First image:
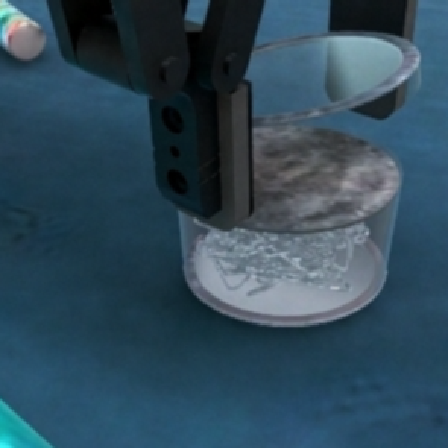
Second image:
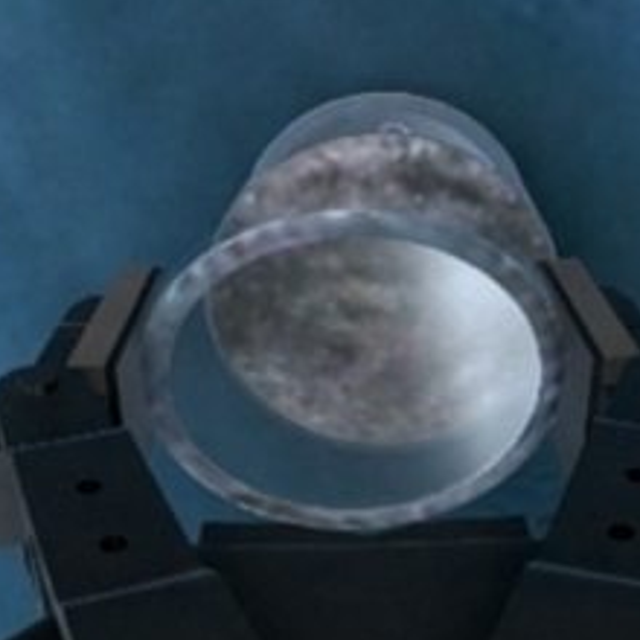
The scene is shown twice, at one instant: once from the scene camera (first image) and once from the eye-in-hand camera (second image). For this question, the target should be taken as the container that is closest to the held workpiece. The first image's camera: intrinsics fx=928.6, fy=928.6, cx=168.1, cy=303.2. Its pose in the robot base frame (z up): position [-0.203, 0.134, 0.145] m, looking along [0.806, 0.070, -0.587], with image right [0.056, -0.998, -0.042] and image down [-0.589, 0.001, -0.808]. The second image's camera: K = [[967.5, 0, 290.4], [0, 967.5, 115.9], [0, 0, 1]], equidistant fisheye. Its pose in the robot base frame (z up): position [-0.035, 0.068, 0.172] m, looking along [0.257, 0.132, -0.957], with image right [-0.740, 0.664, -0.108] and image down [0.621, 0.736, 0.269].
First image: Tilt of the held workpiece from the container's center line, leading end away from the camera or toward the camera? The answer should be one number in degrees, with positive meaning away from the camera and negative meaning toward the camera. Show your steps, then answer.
If it were straight, the held workpiece would be seen about 66° from end-on
It's seen about 70° from end-on
Its rear end leans 70 - 66 = 4° away from the camera, so its leading end points toward the camera
=> -4

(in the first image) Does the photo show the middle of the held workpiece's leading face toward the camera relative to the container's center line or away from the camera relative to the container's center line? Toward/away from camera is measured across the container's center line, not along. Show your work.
The first image: leading end at (296, 96), container at (287, 172)
The second image: leading end at (352, 365), container at (382, 301)
Let g be the gap along the axis, d the offset away from the first image's camera, and s the offset to the right in the first image
s ≈ 1.5 mm
In the first image it looks 18.8 mm out along the axis: 0.88 g + 0.47 d = 18.8
In the second image it looks -3.8 mm across the axis (right is positive): -0.78 d - 0.62 s = -3.8
Solving: g = 19.4 mm, d = 3.7 mm
=> away

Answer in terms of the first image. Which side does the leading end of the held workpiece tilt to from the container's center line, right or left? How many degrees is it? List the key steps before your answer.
Leading end at (296, 96)
10 mm back along its center line: (290, 57)
If it were straight, that would be at (297, 58)
The difference has a component of 7.7 px left
At about 4.15 px/mm, that's 7.7 / 4.15 = 1.9 mm
Its rear end leans asin(1.9 / 10) = 11° that way, so its leading end points right
=> 11° right

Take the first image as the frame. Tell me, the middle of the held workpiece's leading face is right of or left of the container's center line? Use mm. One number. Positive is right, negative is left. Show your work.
Leading end at (296, 96), container at (287, 172)
Gap along the axis ≈ 19.4 mm
Pushed straight on, it lands at (293, 166)
Its miss has a component of 5.9 px right
Scale that way ≈ 3.88 px/mm
Offset = 5.9 / 3.88 = 1.5 mm
=> +1.5
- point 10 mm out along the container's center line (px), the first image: (288, 137)
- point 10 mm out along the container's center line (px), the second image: (380, 330)
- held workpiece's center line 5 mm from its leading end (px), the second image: (353, 388)
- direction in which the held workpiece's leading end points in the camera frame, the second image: [0.04, -0.44, 0.90]
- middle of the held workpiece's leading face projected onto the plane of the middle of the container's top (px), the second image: (358, 306)
